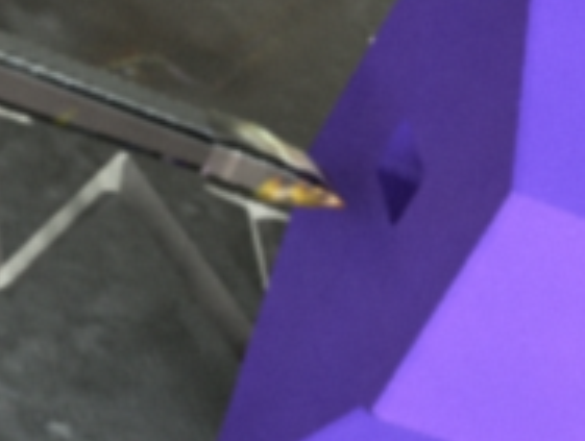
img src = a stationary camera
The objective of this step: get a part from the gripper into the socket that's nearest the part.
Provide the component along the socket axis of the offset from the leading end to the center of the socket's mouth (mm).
4.6
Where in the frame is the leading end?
[333, 189]
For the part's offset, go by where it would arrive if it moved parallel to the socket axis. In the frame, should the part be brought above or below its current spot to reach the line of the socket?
Above
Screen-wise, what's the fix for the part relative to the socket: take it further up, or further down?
Take it further up on the screen.
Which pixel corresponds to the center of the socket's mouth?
[399, 170]
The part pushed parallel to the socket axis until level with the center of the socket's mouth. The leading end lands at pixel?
[387, 209]
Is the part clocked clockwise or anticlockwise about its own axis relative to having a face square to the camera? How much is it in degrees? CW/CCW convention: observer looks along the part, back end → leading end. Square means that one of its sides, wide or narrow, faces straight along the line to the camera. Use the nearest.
17.0° clockwise
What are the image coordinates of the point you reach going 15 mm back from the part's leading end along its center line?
[152, 123]
